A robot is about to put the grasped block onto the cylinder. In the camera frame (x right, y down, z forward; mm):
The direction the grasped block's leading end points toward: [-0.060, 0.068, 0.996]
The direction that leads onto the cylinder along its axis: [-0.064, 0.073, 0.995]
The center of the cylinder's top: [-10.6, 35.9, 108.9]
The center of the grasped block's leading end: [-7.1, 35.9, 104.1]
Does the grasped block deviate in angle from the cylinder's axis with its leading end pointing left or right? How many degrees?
0°
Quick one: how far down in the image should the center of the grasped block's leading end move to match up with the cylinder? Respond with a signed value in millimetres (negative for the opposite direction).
-0.4
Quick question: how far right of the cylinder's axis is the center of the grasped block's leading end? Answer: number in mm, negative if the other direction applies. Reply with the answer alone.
3.2
